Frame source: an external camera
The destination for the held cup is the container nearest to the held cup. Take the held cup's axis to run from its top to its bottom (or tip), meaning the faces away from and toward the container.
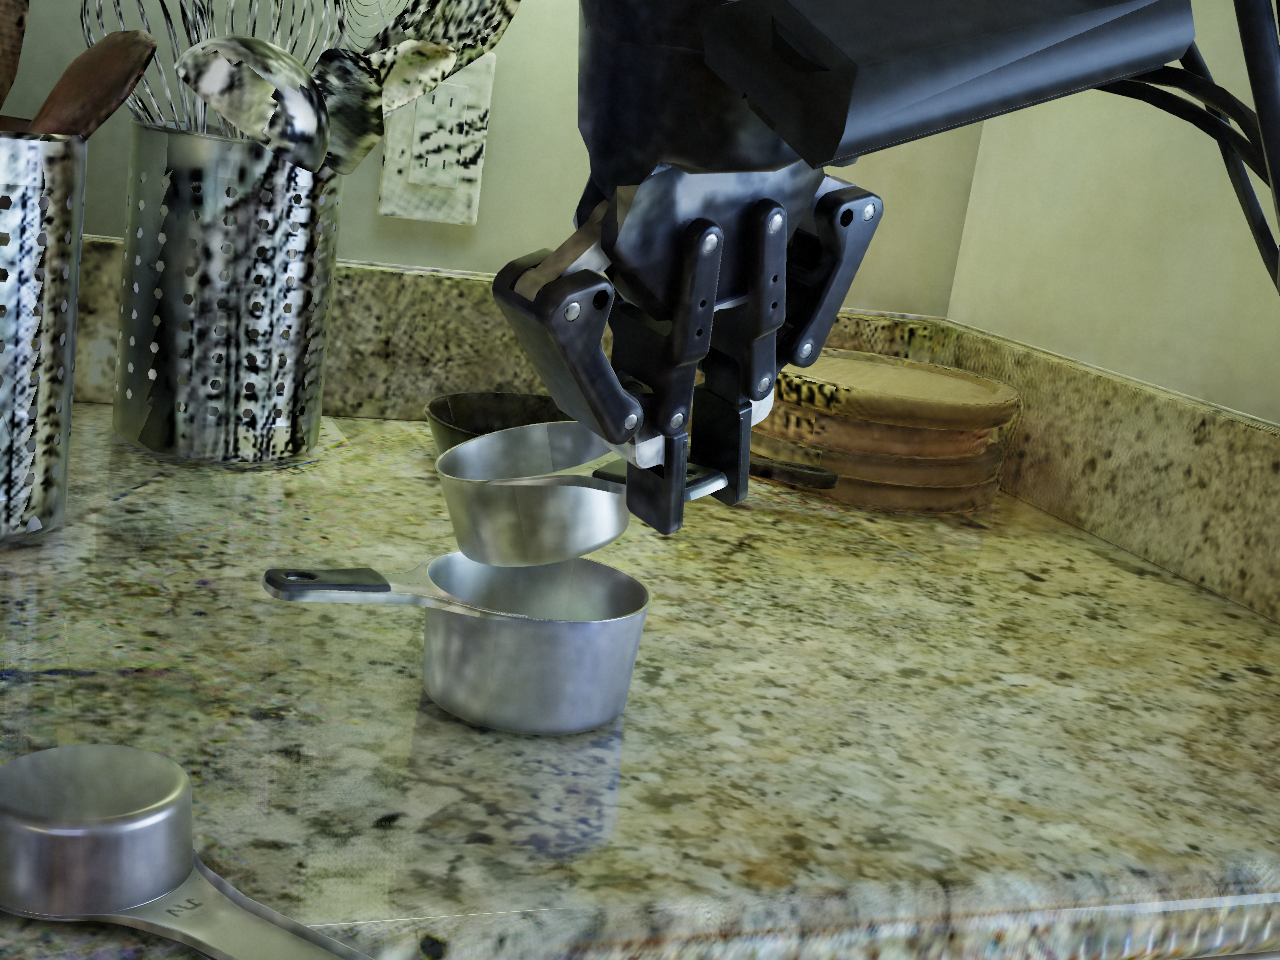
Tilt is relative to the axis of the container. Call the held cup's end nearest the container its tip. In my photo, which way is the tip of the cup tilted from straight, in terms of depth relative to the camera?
Away from the camera

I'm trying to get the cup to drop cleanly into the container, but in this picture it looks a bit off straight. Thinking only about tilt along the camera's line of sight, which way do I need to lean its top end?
Away from the camera

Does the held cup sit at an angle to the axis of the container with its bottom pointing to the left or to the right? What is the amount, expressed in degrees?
16° right

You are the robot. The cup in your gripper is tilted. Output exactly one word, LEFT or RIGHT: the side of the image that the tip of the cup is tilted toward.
RIGHT
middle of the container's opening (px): (539, 581)
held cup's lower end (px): (545, 537)
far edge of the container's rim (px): (543, 550)
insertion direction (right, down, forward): [-0.14, 0.96, 0.23]
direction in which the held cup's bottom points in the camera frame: [0.14, 0.95, 0.30]
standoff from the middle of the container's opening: 18.2 mm
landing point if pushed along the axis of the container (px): (538, 582)
